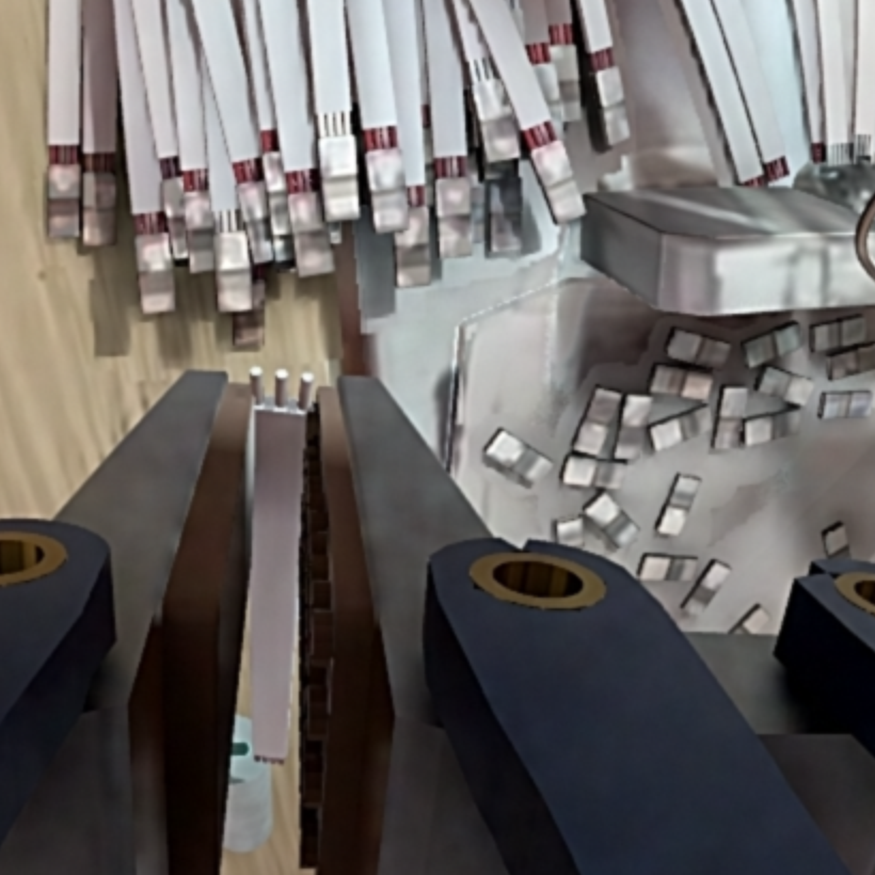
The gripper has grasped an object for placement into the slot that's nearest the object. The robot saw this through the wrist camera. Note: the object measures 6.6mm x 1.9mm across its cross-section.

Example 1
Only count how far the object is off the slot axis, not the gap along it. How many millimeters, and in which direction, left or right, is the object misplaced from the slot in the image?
7.4 mm, right
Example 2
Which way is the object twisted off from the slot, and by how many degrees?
Clockwise, 10°
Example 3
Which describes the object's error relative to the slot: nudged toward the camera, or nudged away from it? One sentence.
It's nudged toward the camera.
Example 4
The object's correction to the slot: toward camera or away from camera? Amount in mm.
Away from camera, 10.1 mm.
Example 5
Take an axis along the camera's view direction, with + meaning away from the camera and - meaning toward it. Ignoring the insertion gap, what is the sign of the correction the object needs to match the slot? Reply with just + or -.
+
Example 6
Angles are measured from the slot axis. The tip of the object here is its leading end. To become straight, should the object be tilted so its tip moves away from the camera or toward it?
It should be tilted so its tip moves toward the camera.
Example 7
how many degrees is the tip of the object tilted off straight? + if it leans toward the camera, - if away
-2°
